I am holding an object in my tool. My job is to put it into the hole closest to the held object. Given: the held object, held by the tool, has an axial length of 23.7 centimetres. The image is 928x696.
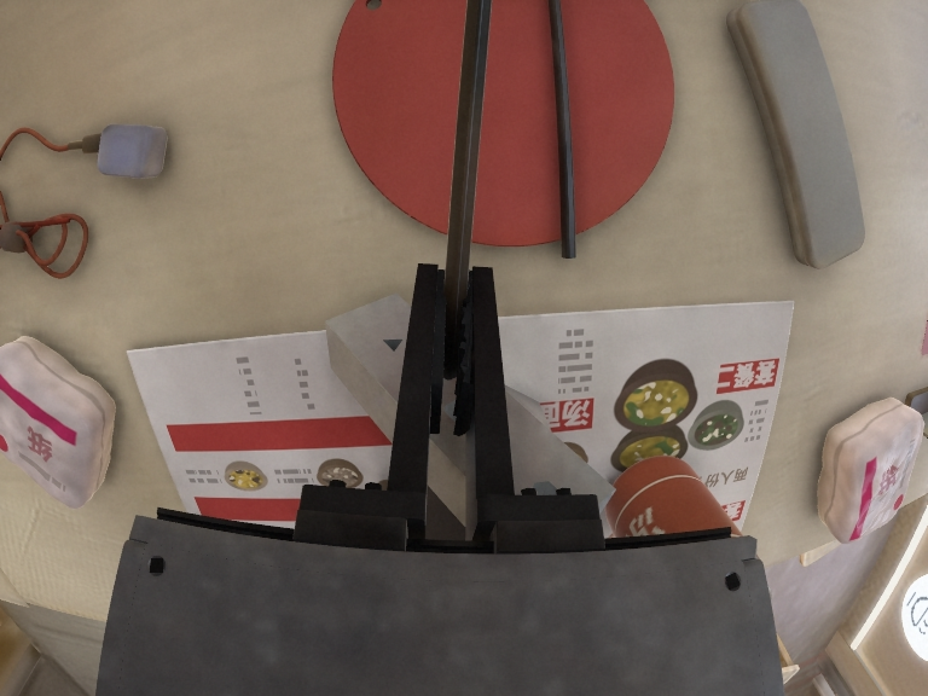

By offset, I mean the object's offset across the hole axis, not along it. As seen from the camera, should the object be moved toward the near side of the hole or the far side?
near

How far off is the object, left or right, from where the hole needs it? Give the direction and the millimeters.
5.3 mm left

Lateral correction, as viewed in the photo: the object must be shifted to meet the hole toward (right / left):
Right

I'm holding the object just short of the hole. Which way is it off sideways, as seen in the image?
Left.

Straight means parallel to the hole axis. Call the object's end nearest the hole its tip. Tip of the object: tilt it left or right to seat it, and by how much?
Left by 2°

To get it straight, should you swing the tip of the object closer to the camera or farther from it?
farther

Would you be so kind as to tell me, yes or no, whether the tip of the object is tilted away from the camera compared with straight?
No
